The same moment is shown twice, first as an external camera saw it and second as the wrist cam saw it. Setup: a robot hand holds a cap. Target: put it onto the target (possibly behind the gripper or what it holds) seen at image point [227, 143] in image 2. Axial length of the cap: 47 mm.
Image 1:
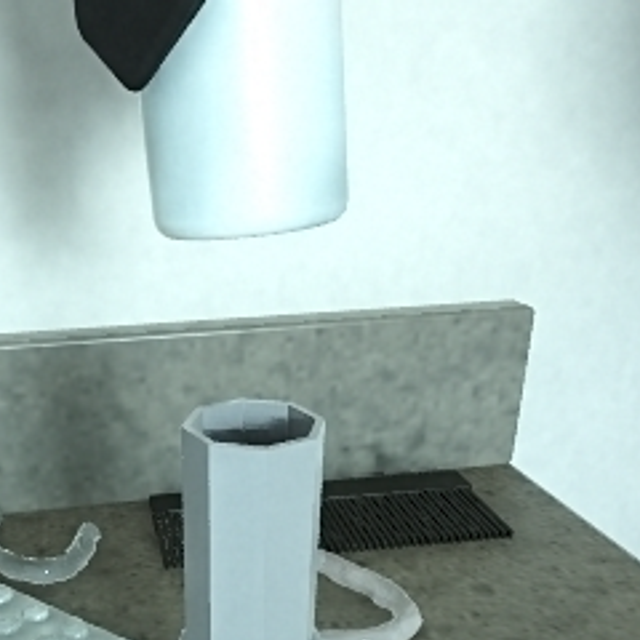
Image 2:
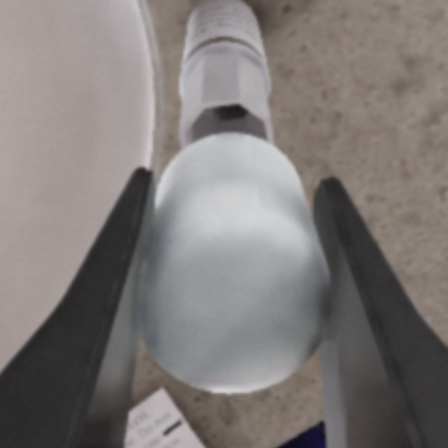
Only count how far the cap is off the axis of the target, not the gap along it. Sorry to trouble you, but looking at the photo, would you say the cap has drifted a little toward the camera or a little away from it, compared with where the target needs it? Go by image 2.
toward

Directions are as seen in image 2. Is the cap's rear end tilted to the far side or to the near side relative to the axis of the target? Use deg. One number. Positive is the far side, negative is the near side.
-5.7

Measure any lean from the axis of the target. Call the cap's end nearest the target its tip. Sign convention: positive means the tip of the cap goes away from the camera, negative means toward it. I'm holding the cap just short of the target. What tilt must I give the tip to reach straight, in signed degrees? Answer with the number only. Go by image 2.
-5.7
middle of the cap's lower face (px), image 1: (251, 227)
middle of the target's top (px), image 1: (253, 422)
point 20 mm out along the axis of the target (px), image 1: (255, 305)
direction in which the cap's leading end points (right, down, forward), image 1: [0.11, 0.92, 0.38]
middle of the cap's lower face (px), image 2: (230, 198)
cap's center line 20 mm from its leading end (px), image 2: (232, 238)
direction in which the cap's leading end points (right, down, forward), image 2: [-0.10, -0.25, 0.96]
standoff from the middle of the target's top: 32 mm
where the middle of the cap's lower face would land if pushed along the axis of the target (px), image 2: (228, 140)
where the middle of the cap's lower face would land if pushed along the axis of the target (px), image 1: (248, 421)

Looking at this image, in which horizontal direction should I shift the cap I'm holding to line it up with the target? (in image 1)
To the right.

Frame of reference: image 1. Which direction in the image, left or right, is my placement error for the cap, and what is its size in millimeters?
Left, 1 mm
